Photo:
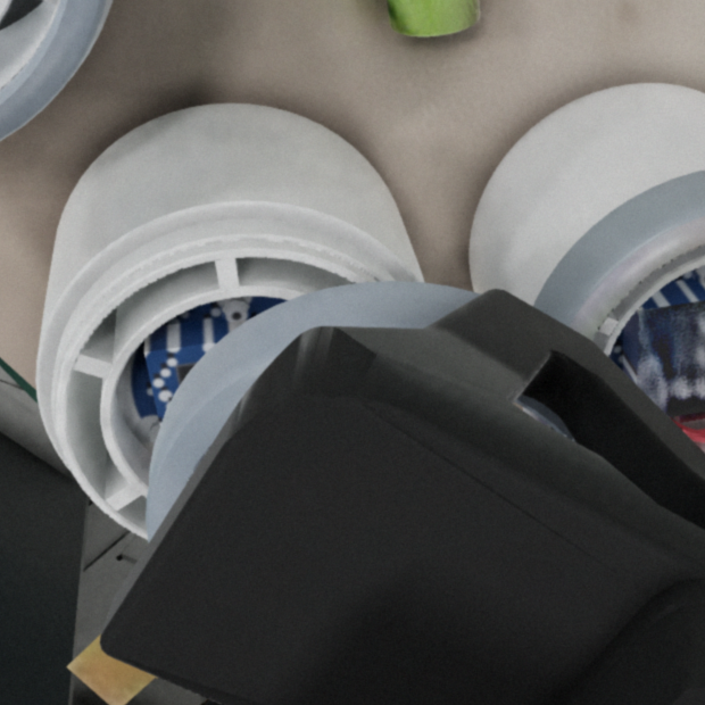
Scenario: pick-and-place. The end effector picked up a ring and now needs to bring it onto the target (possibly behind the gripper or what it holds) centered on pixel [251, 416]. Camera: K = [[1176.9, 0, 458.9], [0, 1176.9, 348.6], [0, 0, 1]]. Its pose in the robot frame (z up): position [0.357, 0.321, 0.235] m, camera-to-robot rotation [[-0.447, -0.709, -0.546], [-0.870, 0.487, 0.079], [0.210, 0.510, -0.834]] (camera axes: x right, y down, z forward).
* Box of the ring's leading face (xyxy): [154, 279, 635, 668]
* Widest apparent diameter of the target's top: 379 px
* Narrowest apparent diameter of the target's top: 309 px
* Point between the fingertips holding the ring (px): (408, 512)
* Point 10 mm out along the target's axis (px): (256, 459)
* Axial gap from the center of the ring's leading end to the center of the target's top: 22.2 mm
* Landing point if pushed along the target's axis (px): (370, 397)
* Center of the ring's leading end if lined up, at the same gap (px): (262, 518)
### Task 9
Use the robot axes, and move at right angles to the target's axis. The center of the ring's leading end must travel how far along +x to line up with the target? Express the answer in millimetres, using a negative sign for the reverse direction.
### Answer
6.8
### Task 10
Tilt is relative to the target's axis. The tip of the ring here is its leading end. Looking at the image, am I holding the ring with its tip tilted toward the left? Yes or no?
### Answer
No
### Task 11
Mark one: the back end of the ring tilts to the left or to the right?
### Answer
left
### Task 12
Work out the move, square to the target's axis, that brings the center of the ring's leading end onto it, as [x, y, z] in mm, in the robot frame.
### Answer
[6.8, 15.3, 0.0]
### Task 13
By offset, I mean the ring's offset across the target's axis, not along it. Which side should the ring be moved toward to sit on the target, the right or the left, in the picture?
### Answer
left
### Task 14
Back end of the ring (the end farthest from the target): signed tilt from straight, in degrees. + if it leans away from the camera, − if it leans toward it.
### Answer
-2°
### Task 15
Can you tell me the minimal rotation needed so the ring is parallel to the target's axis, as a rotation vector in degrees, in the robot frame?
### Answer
[9, -6, 0]
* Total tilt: 11 deg
